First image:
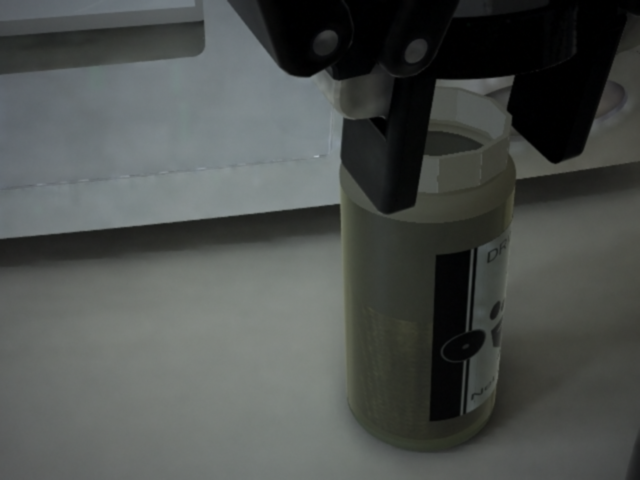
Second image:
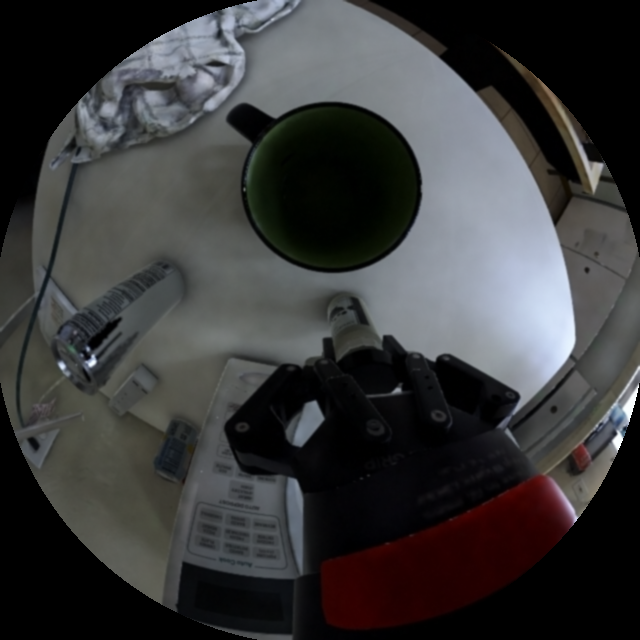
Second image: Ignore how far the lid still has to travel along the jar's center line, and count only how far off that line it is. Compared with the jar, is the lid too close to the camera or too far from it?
Too close

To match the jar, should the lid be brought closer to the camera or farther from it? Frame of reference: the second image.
Farther

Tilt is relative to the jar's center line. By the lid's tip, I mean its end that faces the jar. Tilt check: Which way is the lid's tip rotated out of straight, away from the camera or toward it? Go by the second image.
The tip is rotated 7° toward the camera.

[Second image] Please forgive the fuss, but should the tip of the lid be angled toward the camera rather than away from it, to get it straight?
No

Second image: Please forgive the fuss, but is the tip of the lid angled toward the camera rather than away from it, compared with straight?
Yes

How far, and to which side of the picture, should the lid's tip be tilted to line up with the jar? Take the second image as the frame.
2° to the left

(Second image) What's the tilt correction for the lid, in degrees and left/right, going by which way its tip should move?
2° left

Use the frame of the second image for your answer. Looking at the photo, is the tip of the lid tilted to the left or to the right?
To the right.
